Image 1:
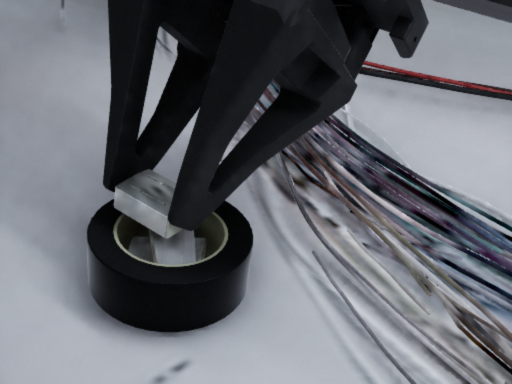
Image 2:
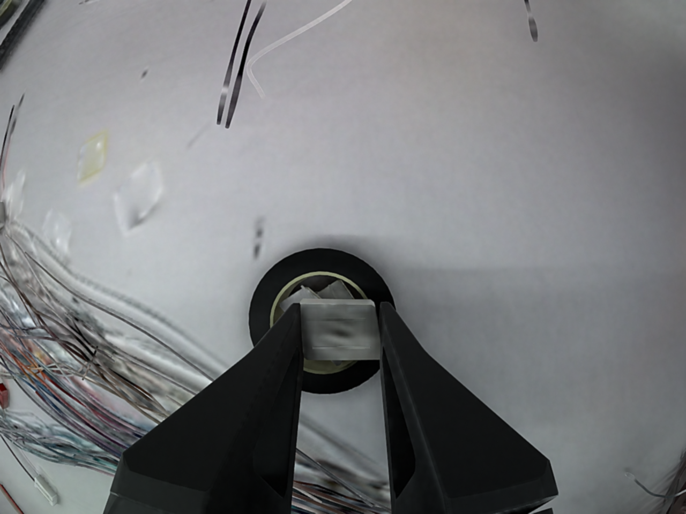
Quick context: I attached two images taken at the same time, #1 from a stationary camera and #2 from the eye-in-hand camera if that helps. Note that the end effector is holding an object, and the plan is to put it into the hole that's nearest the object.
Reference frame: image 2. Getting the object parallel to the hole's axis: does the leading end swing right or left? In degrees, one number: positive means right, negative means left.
-0.5
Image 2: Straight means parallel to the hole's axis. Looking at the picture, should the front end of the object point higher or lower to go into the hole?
lower
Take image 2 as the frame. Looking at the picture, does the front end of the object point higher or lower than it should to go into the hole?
higher
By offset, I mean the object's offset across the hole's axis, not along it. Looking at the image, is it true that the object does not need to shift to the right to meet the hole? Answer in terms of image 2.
Yes
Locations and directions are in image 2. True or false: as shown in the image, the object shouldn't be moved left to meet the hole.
False
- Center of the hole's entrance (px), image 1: [171, 230]
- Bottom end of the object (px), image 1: [155, 212]
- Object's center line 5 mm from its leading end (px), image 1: [156, 200]
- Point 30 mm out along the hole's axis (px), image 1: [175, 155]
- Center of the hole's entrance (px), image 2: [321, 324]
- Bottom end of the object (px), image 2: [341, 325]
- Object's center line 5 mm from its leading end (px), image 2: [341, 329]
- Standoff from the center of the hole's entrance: 3.9 mm
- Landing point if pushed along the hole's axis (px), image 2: [341, 323]
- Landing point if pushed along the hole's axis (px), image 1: [154, 221]
